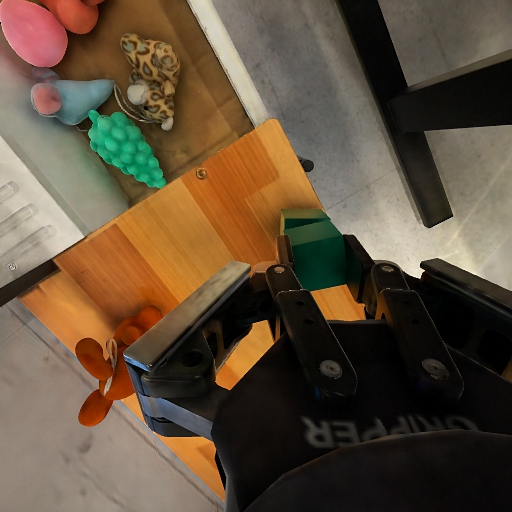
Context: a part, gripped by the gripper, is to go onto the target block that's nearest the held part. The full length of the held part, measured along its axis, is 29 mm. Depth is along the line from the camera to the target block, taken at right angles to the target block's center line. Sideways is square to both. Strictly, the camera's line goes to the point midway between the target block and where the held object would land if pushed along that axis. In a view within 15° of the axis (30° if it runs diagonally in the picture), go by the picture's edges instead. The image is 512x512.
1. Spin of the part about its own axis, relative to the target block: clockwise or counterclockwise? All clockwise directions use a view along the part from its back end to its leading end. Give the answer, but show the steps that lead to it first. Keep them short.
Across its leading end, its midline runs from [287, 251] to [332, 241]
Matched to the target block, that would run from [286, 246] to [333, 246]
So it's rolled about 13° counterclockwise
Answer: Counterclockwise
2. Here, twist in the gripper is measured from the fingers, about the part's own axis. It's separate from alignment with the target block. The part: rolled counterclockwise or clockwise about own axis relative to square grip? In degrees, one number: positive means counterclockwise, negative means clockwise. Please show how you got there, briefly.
Across its leading end, its midline runs from [287, 251] to [332, 241]
Square in the fingers, that would run from [286, 247] to [333, 246]
So it's rolled about 12° counterclockwise
Answer: 12
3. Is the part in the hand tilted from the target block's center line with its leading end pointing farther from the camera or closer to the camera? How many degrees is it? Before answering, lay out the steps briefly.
If it were straight, the part would be seen about 23° from end-on
It's seen about 23° from end-on
Its back end leans 23 - 23 = 0°
Answer: 0°
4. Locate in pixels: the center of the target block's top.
[306, 240]
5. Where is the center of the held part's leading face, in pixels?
[309, 246]
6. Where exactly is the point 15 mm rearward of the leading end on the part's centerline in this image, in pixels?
[314, 255]
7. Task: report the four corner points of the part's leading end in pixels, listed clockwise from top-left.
[282, 230], [329, 219], [335, 262], [291, 271]
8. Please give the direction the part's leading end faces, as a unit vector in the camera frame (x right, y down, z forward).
[0.00, -0.39, 0.92]
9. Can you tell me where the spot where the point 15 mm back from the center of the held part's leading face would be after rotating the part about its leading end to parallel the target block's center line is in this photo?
[314, 255]
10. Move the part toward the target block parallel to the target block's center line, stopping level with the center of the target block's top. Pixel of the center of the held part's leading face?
[307, 242]
